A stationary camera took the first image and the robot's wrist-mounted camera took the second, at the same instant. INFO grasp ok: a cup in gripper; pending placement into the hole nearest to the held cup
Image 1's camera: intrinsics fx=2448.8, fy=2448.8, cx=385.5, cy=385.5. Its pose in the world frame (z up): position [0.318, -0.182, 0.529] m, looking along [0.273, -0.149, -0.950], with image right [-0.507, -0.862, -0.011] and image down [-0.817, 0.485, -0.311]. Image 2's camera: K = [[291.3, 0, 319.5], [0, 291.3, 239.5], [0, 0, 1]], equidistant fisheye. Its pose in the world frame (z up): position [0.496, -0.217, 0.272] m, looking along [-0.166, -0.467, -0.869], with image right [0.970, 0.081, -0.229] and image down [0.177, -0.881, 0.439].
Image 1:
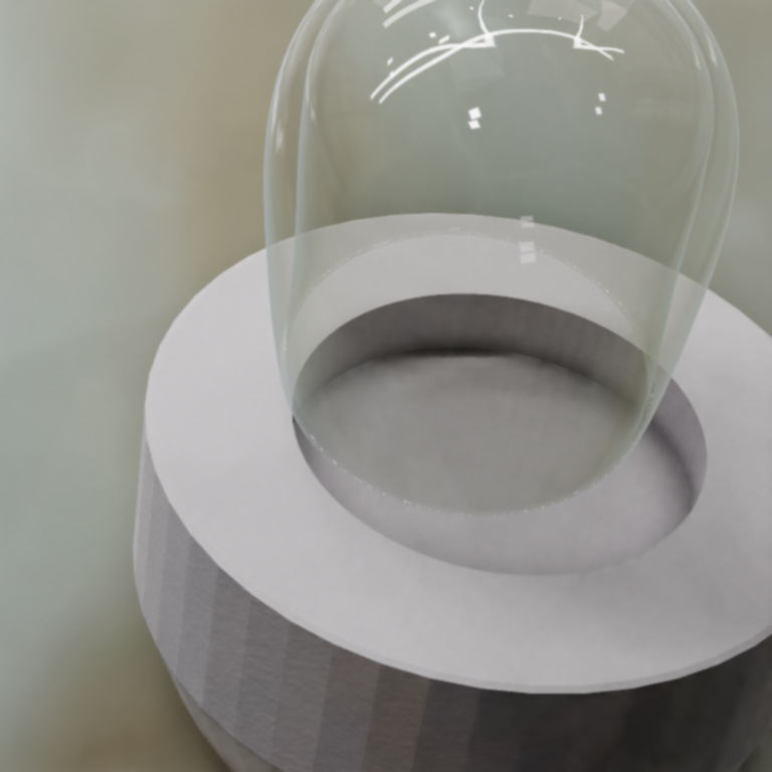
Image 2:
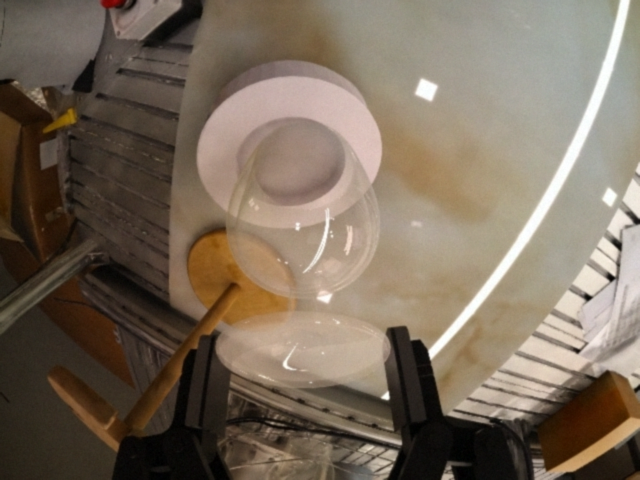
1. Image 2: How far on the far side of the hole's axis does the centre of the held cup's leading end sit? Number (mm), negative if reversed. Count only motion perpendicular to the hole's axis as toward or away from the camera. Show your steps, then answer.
Image 2: leading end at (303, 169), hole at (290, 166)
Image 1: leading end at (467, 368), hole at (500, 425)
Let g be the gap along the axis, d the offset away from image 2's camera, and s the offset to the right in image 2
s ≈ 9.2 mm
In image 2 it looks 3.1 mm out along the axis: 0.59 g + 0.8 d - 0.03 s = 3.1
In image 1 it looks -8.6 mm across the axis (right is positive): 0.65 d - 0.76 s = -8.6
Solving: g = 9.1 mm, d = -2.5 mm
Final answer: -2.5

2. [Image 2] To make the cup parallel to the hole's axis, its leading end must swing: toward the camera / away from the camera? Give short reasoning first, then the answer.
Leading end at (303, 169)
50 mm back along its center line: (303, 212)
If it were straight, that would be at (312, 220)
The difference has a component of 8.3 px toward the camera
At about 1.19 px/mm, that's 8.3 / 1.19 = 7.0 mm
Its tail end leans asin(7.0 / 50) = 8° that way, so its leading end points away from the camera
Final answer: Toward

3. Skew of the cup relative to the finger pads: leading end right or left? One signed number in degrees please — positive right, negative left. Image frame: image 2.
0

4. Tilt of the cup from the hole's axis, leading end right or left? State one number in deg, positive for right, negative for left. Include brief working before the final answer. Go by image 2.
Leading end at (303, 169)
50 mm back along its center line: (303, 212)
If it were straight, that would be at (312, 220)
The difference has a component of 8.0 px left
At about 1.73 px/mm, that's 8.0 / 1.73 = 4.6 mm
Its tail end leans asin(4.6 / 50) = 5° that way, so its leading end points right
Final answer: 5
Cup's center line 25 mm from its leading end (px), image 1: (480, 281)
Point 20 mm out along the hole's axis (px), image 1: (516, 347)
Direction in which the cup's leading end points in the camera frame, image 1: [-0.07, 0.64, 0.76]
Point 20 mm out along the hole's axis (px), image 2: (292, 183)
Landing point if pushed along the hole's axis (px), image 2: (302, 161)
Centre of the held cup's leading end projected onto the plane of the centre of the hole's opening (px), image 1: (460, 403)

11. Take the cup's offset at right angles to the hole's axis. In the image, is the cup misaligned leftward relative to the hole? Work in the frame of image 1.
Yes

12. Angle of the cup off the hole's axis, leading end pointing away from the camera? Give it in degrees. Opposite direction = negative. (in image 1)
10
